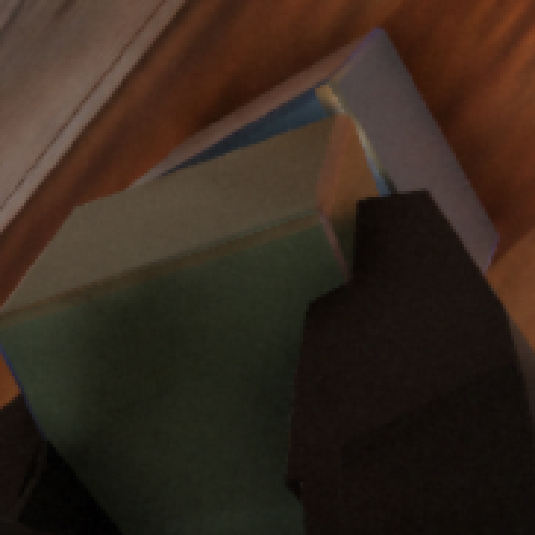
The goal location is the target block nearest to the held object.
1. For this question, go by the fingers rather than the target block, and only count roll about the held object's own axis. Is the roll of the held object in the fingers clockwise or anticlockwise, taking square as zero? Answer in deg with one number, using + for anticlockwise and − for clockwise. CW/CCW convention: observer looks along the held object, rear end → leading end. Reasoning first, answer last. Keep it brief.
Across its leading end, its midline runs from [127, 335] to [401, 247]
Square in the fingers, that would run from [141, 359] to [388, 221]
So it's rolled about 11° clockwise
Answer: -11
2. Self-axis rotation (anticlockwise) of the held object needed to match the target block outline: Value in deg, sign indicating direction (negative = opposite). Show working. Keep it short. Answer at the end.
Across its leading end, its midline runs from [127, 335] to [401, 247]
Matched to the target block, that would run from [141, 358] to [389, 222]
So it's rolled about 11° clockwise
Answer: 11
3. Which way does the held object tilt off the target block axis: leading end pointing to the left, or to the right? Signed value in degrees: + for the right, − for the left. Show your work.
Leading end at [260, 292]
20 mm back along its center line: [233, 377]
If it were straight, that would be at [201, 373]
The difference has a component of 32.1 px to the right
At about 10.93 px/mm, that's 32.1 / 10.93 = 2.9 mm
Its rear end leans asin(2.9 / 20) = 8° that way, so its leading end points to the left
Answer: -8
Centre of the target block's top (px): [279, 269]
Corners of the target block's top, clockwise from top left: [96, 211], [326, 77], [470, 329], [238, 435]
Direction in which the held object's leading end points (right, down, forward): [0.13, -0.45, 0.88]
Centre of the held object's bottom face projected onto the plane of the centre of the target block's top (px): [279, 267]
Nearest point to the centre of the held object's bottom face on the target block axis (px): [260, 294]
